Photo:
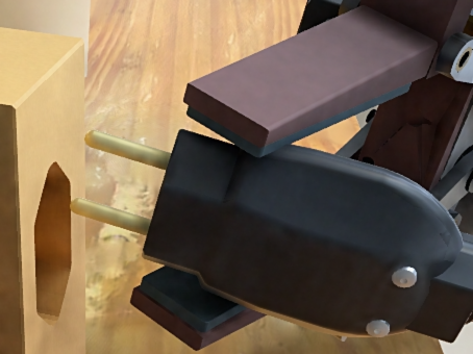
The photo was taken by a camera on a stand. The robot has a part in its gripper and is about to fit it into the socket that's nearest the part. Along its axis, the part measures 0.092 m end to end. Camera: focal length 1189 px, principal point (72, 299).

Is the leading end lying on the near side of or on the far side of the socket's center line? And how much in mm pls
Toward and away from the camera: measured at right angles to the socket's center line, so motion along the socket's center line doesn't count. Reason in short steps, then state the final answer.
Leading end at (77, 170), socket at (53, 247)
Gap along the axis ≈ 4.6 mm
Pushed straight in, it lands at (58, 167)
Its miss has a component of 9.7 px to the near side
Scale that way ≈ 1.53 px/mm
Offset = 9.7 / 1.53 = 6.3 mm
Answer: near side, 6.3 mm

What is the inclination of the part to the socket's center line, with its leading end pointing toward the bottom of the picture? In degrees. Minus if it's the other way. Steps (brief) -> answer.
Leading end at (77, 170)
50 mm back along its center line: (301, 239)
If it were straight, that would be at (308, 209)
The difference has a component of 29.5 px toward the bottom of the picture
At about 4.84 px/mm, that's 29.5 / 4.84 = 6.1 mm
Its rear end leans asin(6.1 / 50) = 7° that way, so its leading end points toward the top of the picture
Answer: -7

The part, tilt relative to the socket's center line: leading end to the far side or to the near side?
near side

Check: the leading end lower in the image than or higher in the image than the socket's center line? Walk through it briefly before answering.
Leading end at (77, 170), socket at (53, 247)
Gap along the axis ≈ 4.6 mm
Pushed straight in, it lands at (58, 167)
Its miss has a component of 79.3 px toward the top of the picture
Scale that way ≈ 4.56 px/mm
Offset = 79.3 / 4.56 = 17.4 mm
Answer: higher
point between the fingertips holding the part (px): (193, 223)
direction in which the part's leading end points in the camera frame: [-0.95, -0.30, 0.07]
